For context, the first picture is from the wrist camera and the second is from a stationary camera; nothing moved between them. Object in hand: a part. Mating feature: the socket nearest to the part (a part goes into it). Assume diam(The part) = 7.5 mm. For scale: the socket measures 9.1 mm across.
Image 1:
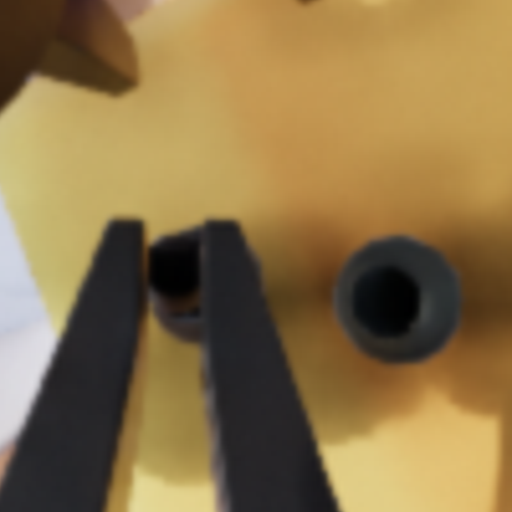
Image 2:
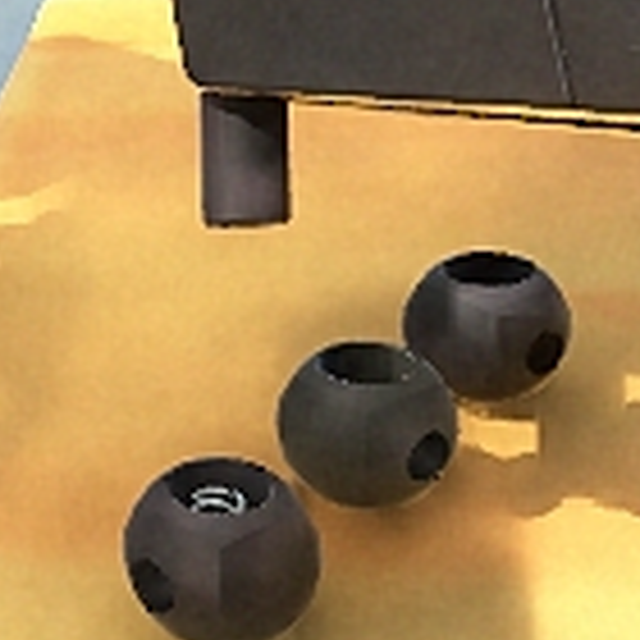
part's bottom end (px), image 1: (178, 283)
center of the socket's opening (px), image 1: (186, 286)
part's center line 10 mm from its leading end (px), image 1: (176, 268)
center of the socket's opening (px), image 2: (219, 485)
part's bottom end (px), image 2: (246, 225)
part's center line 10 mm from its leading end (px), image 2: (243, 116)
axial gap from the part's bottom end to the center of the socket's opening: 22.5 mm
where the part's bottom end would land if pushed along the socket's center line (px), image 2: (249, 442)
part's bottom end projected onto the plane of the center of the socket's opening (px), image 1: (241, 279)

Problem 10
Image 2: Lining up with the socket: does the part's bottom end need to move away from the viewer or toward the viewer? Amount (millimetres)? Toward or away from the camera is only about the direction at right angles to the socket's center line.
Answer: 8.1 mm toward

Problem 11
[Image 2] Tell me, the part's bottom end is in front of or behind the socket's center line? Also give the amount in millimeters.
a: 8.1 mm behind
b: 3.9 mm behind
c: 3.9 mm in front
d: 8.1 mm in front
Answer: a

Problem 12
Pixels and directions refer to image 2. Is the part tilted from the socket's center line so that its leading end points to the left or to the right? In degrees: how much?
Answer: 1 degree right

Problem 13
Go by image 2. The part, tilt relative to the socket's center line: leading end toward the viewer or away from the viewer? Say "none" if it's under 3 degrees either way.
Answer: toward

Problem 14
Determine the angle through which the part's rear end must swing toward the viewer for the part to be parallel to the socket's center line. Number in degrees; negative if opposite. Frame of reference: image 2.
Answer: 25

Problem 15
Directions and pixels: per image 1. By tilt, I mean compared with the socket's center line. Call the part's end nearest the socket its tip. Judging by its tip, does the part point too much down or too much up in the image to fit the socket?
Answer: down

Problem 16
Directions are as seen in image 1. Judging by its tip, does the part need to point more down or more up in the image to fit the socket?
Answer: up

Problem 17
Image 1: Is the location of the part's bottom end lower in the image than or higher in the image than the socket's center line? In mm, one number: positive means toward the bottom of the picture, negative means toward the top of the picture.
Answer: -0.5

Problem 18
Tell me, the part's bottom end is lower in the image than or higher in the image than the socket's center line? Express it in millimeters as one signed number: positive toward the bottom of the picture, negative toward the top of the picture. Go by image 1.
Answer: -0.5
